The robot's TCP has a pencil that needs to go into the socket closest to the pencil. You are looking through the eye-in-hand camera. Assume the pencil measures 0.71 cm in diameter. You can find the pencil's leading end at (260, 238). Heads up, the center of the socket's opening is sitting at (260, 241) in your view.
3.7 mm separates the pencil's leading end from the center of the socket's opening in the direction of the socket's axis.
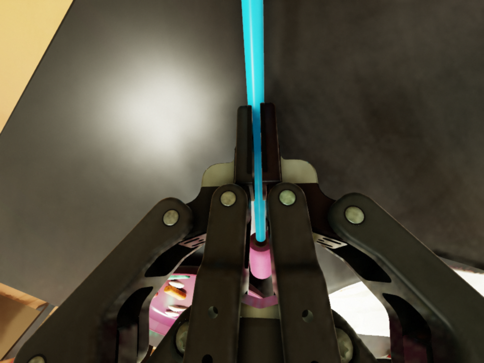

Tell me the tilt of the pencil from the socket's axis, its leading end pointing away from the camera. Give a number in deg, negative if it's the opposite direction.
5
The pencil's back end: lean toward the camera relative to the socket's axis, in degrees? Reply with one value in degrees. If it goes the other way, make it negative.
5
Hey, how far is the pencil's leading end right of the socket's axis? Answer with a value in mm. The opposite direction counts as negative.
0
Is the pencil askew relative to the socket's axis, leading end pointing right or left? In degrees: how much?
0 degrees
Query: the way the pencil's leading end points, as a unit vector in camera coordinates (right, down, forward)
[0.08, 0.78, 0.62]
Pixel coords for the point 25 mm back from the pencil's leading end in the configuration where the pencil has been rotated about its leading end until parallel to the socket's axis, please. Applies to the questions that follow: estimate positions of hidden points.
(259, 213)
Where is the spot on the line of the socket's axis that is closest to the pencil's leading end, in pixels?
(260, 237)
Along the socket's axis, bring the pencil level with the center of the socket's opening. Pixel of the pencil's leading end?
(260, 241)
